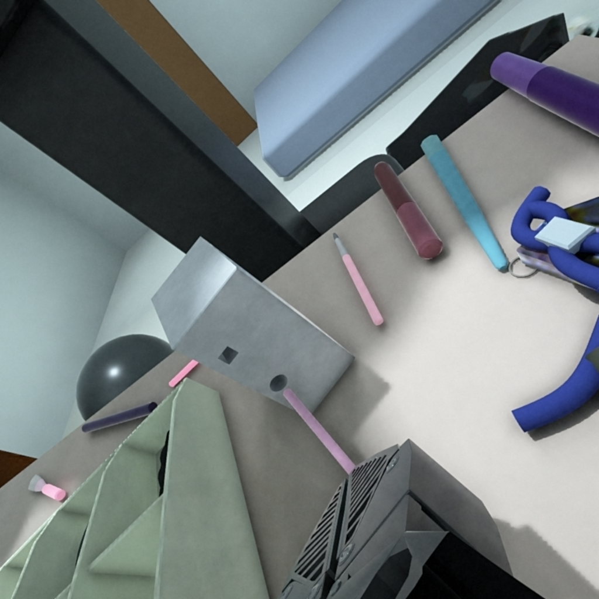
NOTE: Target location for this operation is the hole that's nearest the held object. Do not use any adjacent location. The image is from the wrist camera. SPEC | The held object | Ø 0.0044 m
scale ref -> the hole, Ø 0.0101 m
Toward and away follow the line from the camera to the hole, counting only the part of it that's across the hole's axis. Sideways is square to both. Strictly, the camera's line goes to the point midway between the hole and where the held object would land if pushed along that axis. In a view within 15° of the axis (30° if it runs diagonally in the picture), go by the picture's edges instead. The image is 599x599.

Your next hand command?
Swing the held object's back end 17° towards the camera, pivoting on its leading end. Then guide it straight in.
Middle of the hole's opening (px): [278, 383]
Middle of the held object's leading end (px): [285, 390]
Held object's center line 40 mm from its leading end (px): [338, 454]
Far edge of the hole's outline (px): [283, 388]
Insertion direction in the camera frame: [-0.48, -0.36, 0.80]
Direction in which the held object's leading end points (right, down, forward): [-0.60, -0.54, 0.59]
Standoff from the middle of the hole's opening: 7 mm
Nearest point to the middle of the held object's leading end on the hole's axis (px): [284, 390]
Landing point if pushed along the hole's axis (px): [279, 383]
